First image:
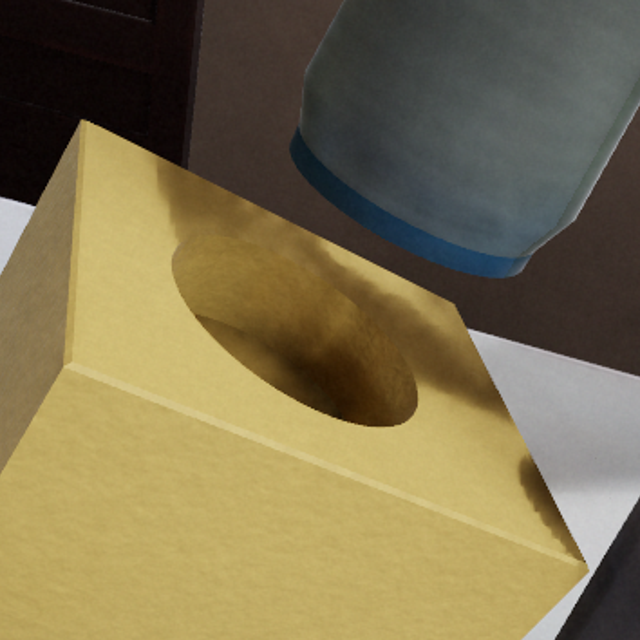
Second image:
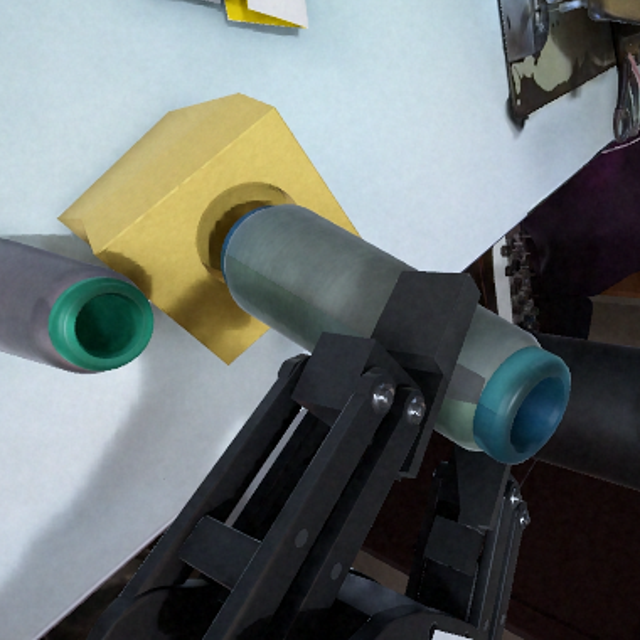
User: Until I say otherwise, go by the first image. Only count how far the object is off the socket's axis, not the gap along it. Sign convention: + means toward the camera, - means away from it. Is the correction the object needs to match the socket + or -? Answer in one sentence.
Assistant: The correction is -.
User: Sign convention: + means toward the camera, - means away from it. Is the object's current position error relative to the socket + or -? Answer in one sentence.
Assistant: The error is +.
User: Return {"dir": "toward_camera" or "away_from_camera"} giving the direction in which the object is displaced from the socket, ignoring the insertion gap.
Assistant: {"dir": "toward_camera"}
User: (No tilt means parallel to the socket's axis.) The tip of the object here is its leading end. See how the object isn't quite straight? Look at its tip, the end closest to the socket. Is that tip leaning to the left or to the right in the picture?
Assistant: Right
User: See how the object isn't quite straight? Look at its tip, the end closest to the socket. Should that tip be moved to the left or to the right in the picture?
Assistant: Left
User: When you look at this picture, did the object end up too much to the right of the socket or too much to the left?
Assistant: right
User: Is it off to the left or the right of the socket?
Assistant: right
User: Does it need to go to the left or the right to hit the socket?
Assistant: left
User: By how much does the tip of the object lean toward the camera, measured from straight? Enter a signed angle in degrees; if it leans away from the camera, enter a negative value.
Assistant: -3°
